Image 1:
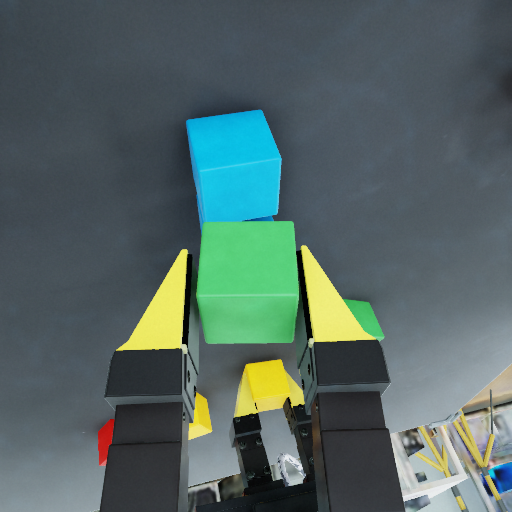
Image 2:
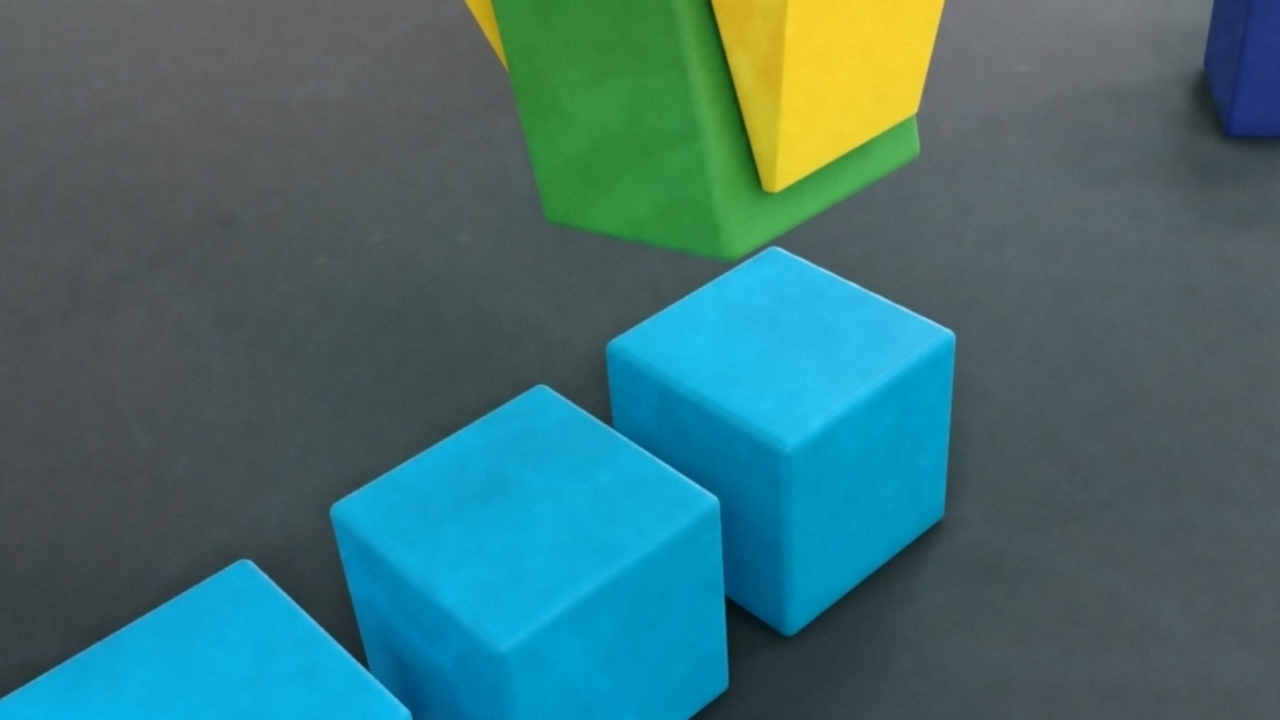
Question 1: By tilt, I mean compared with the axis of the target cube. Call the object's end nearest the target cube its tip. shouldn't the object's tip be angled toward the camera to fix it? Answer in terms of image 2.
no
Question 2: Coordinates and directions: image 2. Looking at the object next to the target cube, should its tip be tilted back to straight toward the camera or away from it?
Its tip should be tilted back away from the camera.
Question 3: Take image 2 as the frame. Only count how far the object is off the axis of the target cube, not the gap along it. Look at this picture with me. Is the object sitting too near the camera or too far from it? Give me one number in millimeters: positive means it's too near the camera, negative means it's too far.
+2.2 mm
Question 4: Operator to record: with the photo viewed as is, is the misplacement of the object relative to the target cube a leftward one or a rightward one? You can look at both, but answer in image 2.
Leftward
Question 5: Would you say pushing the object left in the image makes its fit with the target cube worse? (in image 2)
Yes
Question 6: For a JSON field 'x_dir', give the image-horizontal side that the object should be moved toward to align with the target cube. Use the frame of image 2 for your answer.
right
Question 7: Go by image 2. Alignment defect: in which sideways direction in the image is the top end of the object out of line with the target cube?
Left
